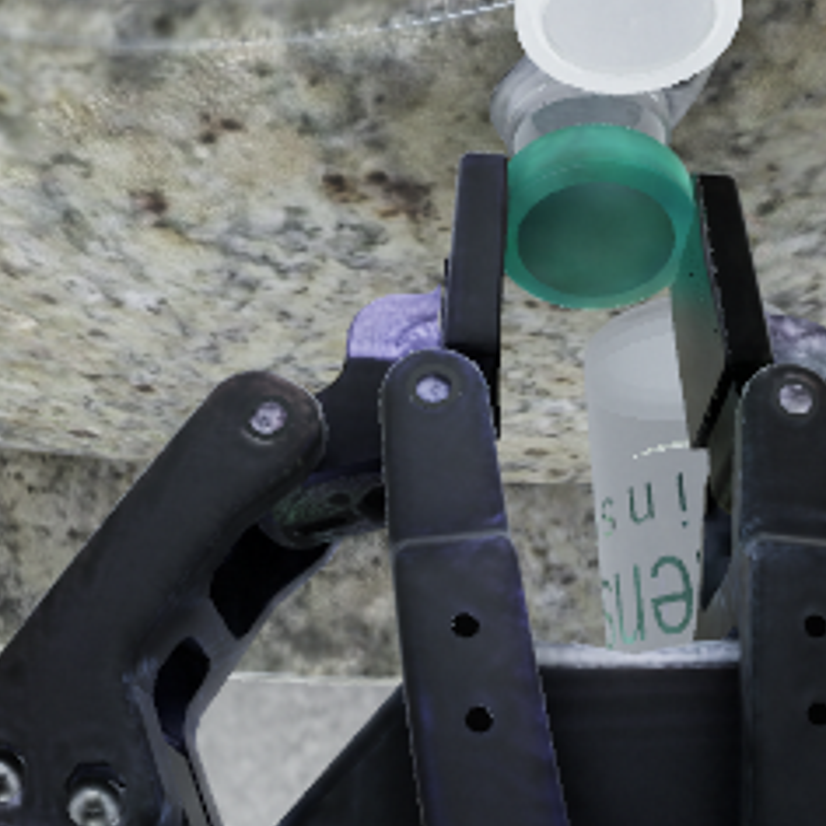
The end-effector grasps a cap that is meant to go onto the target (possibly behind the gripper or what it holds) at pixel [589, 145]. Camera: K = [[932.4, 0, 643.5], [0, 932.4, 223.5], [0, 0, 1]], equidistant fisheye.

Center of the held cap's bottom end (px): [593, 202]
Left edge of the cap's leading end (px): [495, 209]
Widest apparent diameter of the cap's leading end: 198 px
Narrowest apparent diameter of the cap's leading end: 149 px
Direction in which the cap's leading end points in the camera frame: [-0.08, -0.68, 0.73]
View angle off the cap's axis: 41.3 degrees
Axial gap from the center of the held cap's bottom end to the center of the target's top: 11.2 mm
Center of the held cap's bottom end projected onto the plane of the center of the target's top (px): [589, 145]
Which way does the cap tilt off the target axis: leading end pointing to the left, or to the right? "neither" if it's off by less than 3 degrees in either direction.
neither
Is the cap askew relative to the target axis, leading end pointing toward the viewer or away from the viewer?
Away
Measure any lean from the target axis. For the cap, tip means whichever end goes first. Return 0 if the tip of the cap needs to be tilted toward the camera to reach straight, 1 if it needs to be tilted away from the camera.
0
